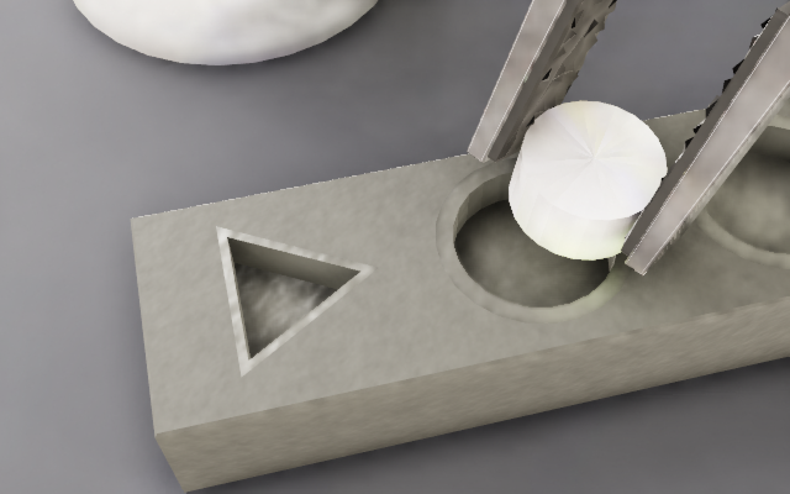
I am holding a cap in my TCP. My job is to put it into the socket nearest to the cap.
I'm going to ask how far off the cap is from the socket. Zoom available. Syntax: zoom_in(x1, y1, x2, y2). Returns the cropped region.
zoom_in(350, 20, 790, 460)
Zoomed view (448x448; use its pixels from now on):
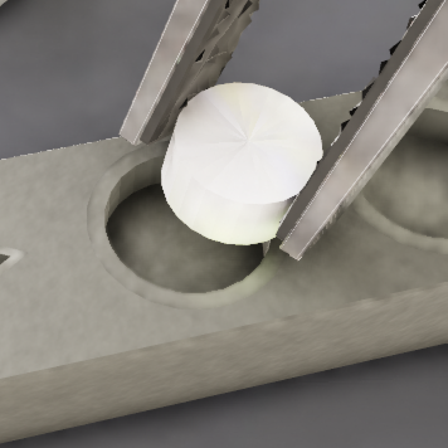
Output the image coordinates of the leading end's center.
(230, 188)
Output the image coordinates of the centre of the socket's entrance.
(187, 220)
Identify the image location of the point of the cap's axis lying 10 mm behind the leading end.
(241, 160)
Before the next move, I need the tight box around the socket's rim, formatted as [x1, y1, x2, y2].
[104, 153, 272, 293]
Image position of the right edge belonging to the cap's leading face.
(299, 205)
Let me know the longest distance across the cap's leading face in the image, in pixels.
140
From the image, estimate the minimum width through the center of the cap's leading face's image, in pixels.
113
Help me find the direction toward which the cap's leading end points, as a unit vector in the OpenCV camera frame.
[-0.05, 0.51, 0.86]
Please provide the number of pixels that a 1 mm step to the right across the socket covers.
5.0
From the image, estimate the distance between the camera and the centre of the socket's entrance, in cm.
20.8 cm
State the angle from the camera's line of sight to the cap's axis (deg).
35
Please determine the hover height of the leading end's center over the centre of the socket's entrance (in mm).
2.0
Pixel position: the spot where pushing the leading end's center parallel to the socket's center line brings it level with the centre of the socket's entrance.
(229, 194)
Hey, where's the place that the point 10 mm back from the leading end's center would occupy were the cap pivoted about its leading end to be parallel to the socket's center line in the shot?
(238, 158)
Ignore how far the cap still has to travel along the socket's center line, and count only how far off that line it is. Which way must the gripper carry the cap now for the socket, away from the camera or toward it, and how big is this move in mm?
Toward the camera, 8.5 mm.
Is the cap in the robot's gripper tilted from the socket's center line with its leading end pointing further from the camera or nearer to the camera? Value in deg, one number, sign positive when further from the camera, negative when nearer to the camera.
1
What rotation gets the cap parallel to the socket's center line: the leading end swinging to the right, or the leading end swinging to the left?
right
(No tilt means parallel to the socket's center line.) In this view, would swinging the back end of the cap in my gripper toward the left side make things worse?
No
